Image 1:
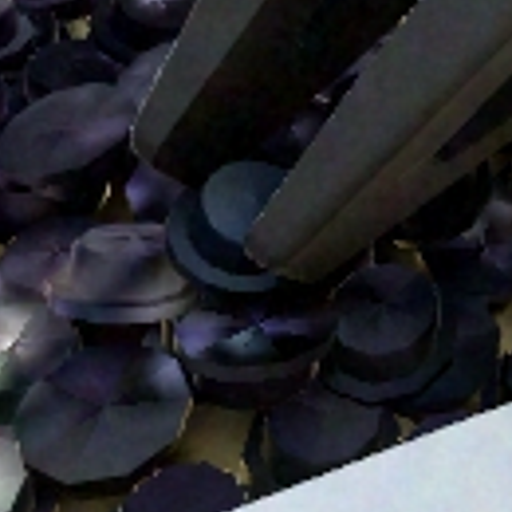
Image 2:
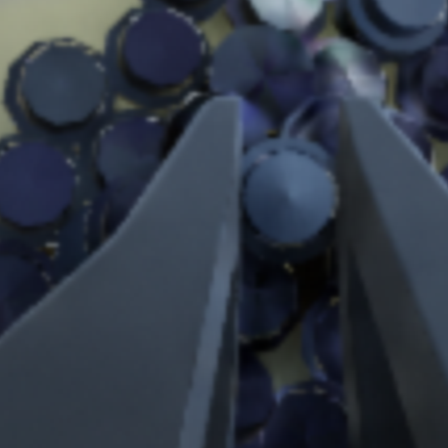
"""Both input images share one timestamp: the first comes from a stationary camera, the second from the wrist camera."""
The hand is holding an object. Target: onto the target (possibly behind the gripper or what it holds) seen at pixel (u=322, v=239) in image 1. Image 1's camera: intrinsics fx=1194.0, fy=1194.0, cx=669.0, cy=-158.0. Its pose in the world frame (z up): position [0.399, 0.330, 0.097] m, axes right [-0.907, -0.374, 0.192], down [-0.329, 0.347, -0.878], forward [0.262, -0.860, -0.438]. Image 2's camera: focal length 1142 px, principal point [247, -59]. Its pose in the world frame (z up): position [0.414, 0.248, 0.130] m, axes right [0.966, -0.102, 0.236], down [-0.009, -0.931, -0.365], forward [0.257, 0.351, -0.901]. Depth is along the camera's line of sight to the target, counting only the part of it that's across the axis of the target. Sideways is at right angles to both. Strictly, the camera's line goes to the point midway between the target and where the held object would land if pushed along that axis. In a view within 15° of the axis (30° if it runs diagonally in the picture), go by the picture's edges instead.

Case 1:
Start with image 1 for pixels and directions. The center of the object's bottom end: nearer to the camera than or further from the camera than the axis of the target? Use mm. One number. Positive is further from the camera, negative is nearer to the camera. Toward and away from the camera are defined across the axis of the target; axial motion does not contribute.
-5.3
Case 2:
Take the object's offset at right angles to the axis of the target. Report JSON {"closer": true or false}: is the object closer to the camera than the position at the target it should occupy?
{"closer": true}
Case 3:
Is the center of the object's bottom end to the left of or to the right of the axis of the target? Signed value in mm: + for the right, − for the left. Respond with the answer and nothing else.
-7.3
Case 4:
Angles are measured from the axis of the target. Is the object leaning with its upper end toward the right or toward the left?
Its upper end is leaning toward the right.
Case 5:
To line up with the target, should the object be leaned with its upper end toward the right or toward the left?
Its upper end should be leaned toward the left.
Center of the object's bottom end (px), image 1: [240, 238]
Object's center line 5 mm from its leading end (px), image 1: [256, 201]
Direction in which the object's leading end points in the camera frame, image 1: [-0.43, 0.80, 0.43]
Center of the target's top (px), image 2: [255, 291]
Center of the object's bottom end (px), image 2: [286, 200]
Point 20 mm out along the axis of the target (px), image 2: [308, 271]
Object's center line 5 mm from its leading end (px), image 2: [288, 196]
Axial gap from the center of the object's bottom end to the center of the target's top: 5.9 mm
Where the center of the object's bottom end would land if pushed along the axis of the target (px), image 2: [272, 208]
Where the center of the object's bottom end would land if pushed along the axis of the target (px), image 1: [238, 285]
